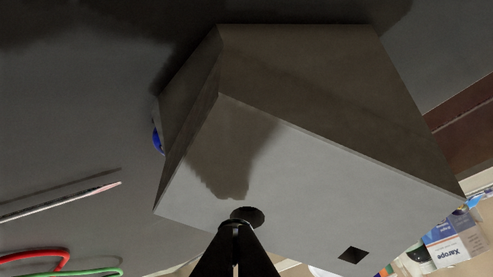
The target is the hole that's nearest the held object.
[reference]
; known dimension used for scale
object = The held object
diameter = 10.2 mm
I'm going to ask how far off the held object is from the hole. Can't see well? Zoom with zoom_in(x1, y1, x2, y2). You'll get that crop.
zoom_in(160, 117, 320, 277)
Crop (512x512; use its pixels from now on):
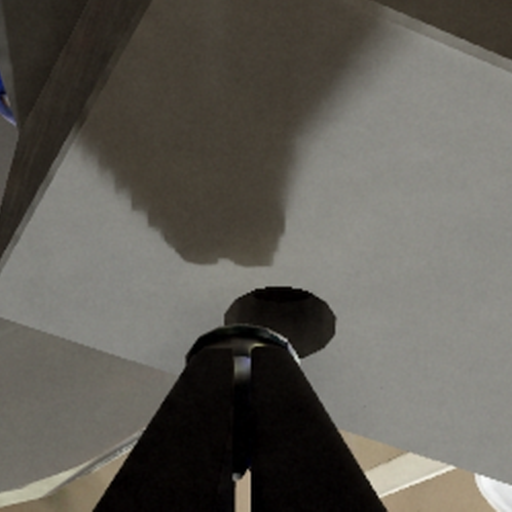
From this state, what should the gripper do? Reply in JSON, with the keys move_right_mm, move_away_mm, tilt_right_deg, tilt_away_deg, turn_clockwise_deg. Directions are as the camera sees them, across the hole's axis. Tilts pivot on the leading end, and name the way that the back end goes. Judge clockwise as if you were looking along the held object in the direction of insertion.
{"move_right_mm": 3.3, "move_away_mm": 7.3, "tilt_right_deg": 0, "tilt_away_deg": 0, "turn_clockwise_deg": 0}
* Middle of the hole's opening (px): (279, 324)
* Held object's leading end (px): (243, 352)
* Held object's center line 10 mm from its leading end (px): (238, 447)
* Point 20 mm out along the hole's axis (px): (275, 504)
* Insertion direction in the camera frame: [0.02, -0.63, 0.78]
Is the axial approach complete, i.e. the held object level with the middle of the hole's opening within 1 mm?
No
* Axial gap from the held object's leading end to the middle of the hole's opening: 9.6 mm
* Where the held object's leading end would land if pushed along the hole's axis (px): (247, 272)
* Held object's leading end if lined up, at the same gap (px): (278, 405)
